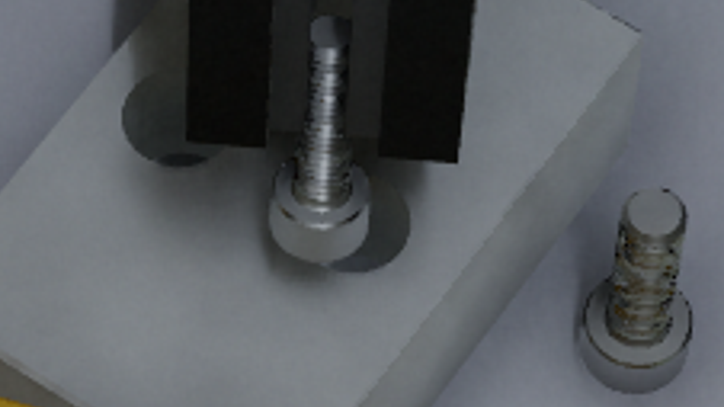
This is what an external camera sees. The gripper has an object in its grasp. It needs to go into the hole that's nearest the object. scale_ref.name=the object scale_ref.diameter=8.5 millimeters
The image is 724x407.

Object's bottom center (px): [318, 227]
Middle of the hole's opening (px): [353, 222]
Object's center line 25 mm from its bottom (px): [330, 40]
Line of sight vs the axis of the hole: 29°
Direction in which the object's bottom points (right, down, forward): [-0.09, 0.58, 0.81]
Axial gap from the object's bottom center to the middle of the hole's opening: 7 mm
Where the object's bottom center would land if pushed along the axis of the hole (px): [317, 264]
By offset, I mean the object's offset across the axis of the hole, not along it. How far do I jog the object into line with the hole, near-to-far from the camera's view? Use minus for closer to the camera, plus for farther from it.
+4 mm
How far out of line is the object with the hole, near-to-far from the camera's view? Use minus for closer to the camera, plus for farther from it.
-4 mm
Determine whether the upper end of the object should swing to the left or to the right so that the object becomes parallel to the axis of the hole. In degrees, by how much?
Left, 1°
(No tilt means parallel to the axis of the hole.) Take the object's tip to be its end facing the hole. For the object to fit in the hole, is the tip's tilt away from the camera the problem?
No
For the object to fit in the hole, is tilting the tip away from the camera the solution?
Yes
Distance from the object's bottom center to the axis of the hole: 5 mm
